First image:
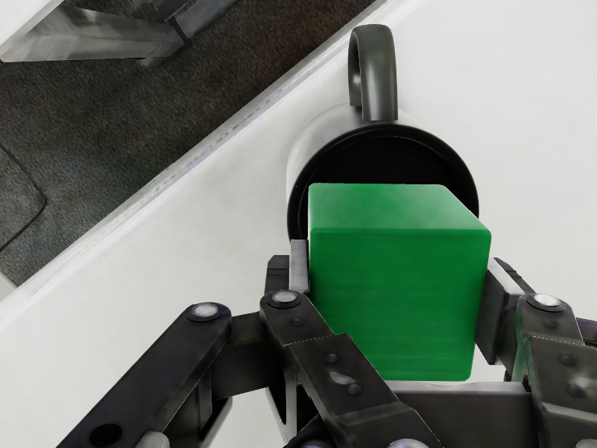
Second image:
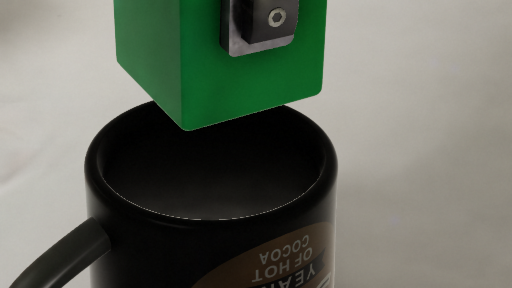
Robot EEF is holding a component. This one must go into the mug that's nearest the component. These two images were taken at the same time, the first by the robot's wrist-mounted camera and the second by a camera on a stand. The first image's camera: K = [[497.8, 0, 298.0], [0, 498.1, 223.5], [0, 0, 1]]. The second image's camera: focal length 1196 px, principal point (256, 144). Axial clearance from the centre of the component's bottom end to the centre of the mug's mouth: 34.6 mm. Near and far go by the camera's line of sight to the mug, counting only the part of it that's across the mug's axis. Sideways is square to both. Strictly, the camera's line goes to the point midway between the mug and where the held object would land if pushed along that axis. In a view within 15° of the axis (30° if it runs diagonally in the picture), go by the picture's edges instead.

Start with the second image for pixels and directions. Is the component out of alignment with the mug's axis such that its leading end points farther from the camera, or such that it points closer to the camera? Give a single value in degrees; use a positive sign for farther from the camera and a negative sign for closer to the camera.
0
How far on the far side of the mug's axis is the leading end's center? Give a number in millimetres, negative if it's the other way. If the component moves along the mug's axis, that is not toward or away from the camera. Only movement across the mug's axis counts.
-10.3
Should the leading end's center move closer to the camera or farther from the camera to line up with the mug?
farther
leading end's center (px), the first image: (372, 245)
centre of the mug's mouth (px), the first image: (383, 223)
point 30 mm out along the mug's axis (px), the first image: (396, 248)
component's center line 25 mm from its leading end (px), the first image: (382, 274)
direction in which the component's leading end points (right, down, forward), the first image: [0.01, -0.34, 0.94]
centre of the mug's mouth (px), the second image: (211, 152)
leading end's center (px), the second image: (217, 79)
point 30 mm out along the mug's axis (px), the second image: (210, 75)
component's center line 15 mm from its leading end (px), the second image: (217, 37)
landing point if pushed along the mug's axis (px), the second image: (217, 168)
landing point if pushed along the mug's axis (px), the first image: (361, 216)
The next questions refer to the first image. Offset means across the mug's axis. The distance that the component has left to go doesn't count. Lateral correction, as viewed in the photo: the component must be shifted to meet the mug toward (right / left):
Right
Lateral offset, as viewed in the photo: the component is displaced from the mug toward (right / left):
Left
